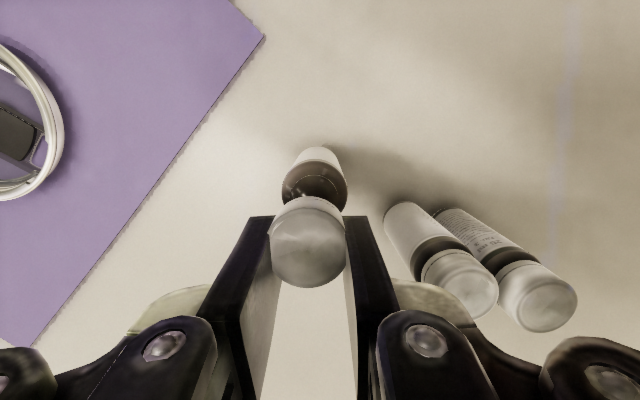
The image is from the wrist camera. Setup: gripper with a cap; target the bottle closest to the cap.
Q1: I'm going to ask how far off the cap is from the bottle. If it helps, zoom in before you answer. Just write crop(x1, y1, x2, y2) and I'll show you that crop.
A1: crop(230, 160, 380, 310)
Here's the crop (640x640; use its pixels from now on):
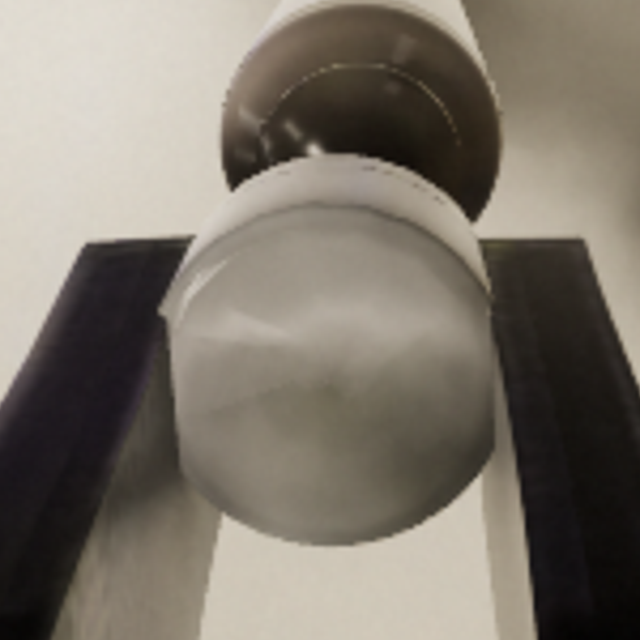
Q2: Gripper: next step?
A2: Swing the cap's back end 3° further from the camera, pivoting on its leading end. Shift the cap 6 mm nearer to the camera. Then guide it straight on.
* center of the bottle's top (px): [358, 177]
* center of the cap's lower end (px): [338, 307]
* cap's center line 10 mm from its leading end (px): [331, 363]
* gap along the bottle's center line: 12 mm
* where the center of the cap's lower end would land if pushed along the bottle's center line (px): [345, 246]
